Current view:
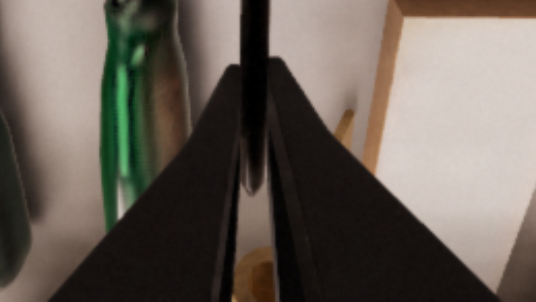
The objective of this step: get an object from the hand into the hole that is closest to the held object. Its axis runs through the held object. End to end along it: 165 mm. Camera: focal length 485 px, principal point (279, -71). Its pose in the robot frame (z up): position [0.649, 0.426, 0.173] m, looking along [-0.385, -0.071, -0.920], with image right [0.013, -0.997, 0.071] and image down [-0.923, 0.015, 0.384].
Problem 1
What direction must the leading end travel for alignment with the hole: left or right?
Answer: Right
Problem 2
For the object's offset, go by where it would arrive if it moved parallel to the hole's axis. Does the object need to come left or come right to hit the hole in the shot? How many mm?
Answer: Right, 4.3 mm
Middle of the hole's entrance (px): (267, 281)
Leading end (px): (252, 193)
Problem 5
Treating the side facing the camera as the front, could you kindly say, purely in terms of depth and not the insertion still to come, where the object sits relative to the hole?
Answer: Behind it
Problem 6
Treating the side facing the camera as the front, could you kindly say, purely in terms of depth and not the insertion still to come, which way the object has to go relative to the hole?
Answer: Toward the front
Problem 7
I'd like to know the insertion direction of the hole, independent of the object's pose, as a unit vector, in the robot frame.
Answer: [-1.00, 0.02, 0.00]
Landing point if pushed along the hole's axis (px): (251, 253)
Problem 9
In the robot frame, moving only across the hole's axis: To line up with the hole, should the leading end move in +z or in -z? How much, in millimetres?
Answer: 7.0 mm +z
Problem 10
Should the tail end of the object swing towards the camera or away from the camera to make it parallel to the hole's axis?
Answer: Towards
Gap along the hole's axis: 21.9 mm
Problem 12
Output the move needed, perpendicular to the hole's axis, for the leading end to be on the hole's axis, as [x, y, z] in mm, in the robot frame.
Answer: [-0.1, -3.9, 7.0]
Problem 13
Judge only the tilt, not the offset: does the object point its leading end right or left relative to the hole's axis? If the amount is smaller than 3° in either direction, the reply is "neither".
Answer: neither
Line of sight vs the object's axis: 44.4°
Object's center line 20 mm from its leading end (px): (253, 125)
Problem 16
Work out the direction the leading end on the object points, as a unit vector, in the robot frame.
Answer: [-0.99, 0.02, 0.10]
